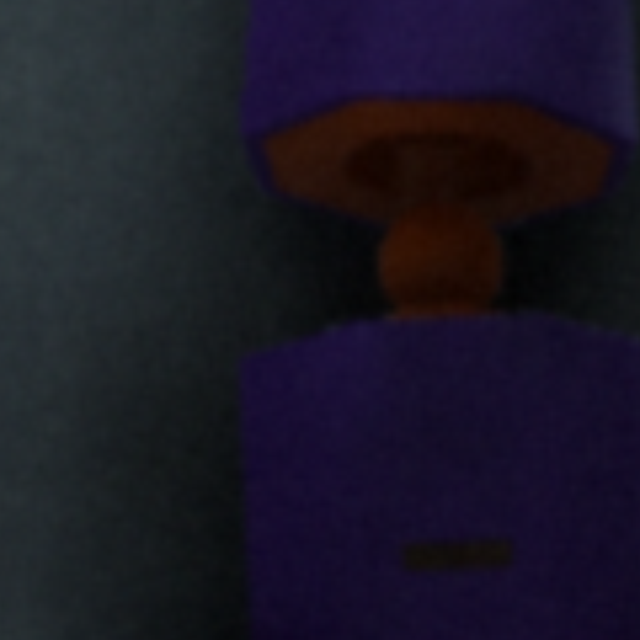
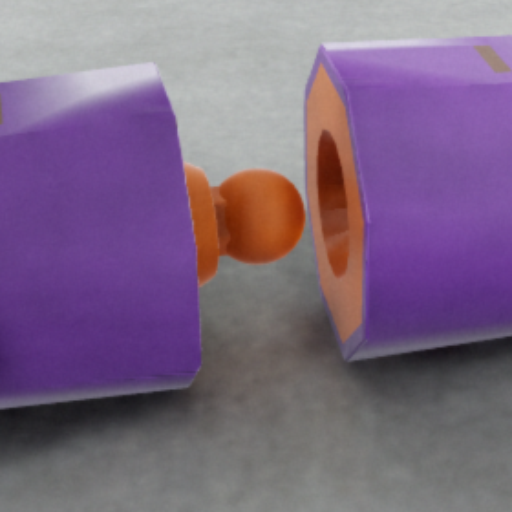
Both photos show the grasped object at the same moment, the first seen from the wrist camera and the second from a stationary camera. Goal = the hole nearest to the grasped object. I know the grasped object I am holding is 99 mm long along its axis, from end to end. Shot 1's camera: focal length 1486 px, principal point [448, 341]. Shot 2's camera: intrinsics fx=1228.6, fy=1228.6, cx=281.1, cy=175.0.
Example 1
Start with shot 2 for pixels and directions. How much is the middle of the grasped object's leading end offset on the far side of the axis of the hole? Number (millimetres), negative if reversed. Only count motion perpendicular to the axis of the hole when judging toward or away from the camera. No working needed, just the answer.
+0.2
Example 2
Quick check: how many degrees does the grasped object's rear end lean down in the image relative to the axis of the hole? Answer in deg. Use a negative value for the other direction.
+1
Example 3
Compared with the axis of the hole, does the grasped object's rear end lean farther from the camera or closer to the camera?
Closer
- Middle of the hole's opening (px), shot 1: [438, 167]
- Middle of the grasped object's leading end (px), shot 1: [438, 205]
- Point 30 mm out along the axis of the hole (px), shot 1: [432, 502]
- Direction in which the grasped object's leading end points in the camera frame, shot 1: [-0.04, -0.97, 0.25]
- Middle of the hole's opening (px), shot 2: [333, 204]
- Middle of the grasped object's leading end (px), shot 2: [303, 210]
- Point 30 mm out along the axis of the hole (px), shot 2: [68, 233]
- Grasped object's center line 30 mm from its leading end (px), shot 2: [37, 243]
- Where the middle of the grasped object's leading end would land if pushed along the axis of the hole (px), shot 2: [333, 207]
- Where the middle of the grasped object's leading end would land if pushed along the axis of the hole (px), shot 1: [439, 169]
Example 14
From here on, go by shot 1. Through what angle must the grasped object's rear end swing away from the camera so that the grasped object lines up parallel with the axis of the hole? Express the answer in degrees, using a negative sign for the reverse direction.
+1
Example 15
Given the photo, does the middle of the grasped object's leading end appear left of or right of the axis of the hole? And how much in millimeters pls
0.0 mm
